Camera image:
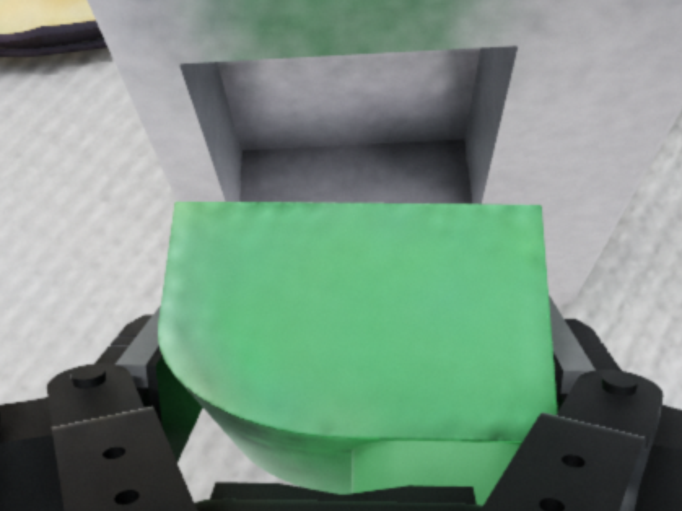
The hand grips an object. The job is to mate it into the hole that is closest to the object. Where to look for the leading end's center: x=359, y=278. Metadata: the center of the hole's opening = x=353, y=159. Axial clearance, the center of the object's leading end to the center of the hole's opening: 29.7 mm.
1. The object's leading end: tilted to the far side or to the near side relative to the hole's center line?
Near side
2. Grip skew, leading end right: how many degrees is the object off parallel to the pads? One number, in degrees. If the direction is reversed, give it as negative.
0
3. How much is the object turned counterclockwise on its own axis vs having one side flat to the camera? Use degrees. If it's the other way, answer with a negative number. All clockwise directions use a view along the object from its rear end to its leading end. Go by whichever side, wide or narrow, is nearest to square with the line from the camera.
+2
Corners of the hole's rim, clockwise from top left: x=179, y=63, x=518, y=45, x=476, y=227, x=238, y=239
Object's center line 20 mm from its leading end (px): x=357, y=370
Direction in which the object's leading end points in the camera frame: [0.03, -0.93, 0.37]
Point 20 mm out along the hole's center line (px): x=356, y=236
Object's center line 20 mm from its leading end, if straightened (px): x=363, y=368
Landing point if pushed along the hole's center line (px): x=354, y=162
